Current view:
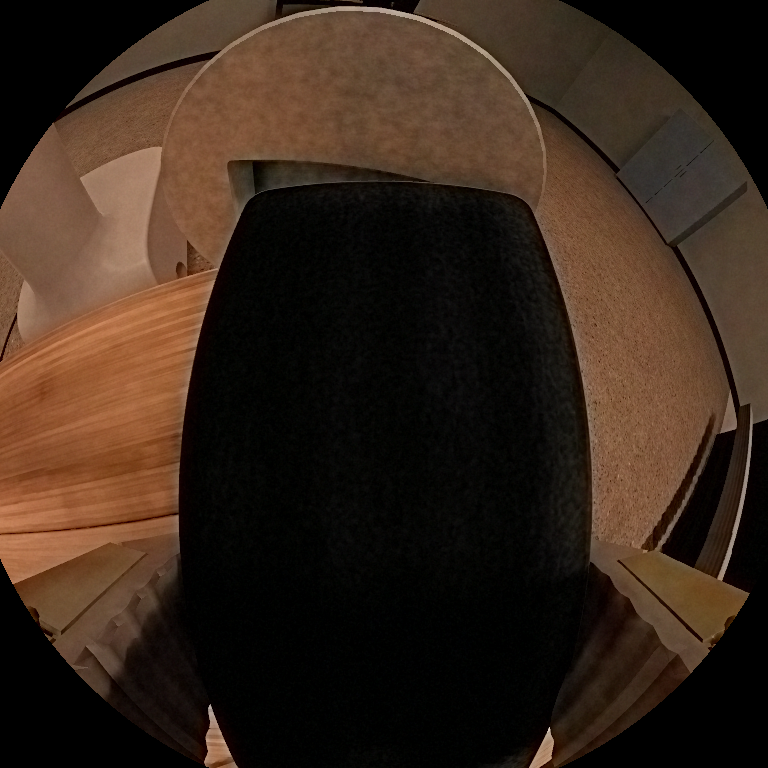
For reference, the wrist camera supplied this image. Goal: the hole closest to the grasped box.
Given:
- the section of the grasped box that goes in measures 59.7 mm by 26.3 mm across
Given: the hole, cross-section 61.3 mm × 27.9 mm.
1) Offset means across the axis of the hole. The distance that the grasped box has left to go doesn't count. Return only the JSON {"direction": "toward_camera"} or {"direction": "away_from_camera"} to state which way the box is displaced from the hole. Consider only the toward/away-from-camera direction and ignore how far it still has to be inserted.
{"direction": "toward_camera"}
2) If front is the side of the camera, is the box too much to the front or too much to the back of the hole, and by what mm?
Too much to the front, 3.3 mm.
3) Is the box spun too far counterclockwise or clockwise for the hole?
Counterclockwise
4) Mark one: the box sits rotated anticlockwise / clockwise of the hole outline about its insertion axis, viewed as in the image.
anticlockwise
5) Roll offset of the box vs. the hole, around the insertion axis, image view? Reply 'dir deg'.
ccw 14
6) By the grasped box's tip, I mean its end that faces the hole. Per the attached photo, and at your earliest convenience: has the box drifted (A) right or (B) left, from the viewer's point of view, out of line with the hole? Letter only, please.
A
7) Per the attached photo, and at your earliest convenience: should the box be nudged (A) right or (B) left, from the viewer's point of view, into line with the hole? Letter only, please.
B
